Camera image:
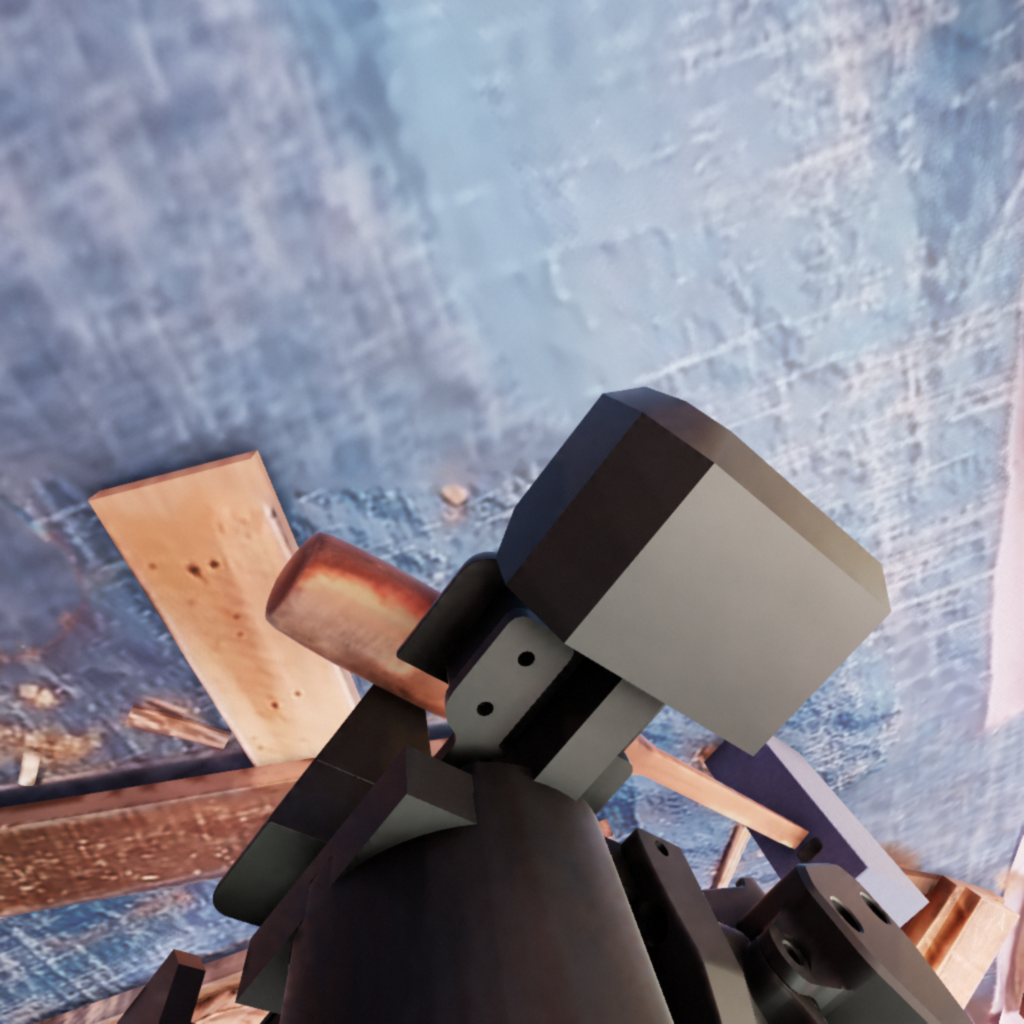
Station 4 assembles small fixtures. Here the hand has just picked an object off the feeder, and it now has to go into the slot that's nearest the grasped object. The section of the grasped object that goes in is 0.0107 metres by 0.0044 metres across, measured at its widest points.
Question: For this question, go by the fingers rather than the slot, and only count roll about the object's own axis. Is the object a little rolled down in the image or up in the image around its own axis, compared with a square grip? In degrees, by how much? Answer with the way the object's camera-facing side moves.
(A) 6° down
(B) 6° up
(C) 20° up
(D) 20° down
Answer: B

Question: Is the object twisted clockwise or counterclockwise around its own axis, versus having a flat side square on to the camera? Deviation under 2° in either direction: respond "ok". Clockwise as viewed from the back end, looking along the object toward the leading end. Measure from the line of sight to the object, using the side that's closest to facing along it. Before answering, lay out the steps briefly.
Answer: Across its leading end, its midline runs from (794, 849) to (808, 831)
Square to the camera, that would run from (797, 851) to (805, 828)
So it's rolled about 21° clockwise
So: clockwise

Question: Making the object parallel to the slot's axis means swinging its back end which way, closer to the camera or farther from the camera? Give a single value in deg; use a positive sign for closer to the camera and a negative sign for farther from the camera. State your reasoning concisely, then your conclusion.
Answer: If it were straight, the object would be seen about 32° from end-on
It's seen about 33° from end-on
Its back end leans 33 - 32 = 1° farther from the camera, so its leading end points closer to the camera
So: +1

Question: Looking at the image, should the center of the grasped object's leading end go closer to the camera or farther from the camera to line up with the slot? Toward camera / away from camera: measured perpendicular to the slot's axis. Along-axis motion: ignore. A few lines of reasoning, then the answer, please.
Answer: Leading end at (801, 840), slot at (810, 850)
Gap along the axis ≈ 2.7 mm
Pushed straight in, it lands at (804, 842)
Its miss has a component of 7.8 px farther from the camera
Scale that way ≈ 2.31 px/mm
Offset = 7.8 / 2.31 = 3.4 mm
So: closer

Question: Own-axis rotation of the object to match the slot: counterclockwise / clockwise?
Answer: clockwise

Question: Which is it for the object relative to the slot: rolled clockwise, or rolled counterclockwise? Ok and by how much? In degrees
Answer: counterclockwise, 6°

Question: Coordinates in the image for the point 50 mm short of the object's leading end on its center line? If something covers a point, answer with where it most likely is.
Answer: (732, 802)

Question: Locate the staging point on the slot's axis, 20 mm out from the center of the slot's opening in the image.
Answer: (784, 836)

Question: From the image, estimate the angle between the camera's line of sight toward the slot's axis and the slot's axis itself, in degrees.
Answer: 32°

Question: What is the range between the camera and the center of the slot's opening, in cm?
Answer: 32.7 cm

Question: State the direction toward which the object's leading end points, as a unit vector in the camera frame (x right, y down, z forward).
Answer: [0.77, 0.53, 0.37]

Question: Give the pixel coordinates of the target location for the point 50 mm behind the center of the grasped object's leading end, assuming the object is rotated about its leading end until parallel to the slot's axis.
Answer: (733, 802)
